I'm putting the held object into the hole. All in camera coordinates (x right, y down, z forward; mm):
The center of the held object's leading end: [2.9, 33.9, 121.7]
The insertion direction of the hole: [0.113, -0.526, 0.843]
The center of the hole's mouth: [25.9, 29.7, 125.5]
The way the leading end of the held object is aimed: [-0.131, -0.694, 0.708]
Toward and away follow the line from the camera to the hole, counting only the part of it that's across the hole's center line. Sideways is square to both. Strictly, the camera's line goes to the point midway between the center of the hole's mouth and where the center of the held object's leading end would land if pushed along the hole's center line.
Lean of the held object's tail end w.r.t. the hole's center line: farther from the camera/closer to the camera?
farther

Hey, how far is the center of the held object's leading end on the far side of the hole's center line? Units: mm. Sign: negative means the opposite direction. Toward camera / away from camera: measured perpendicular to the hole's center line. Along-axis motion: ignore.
0.6

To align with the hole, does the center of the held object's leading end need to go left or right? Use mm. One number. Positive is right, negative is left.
22.3

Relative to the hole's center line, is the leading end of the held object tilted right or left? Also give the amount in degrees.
13° left
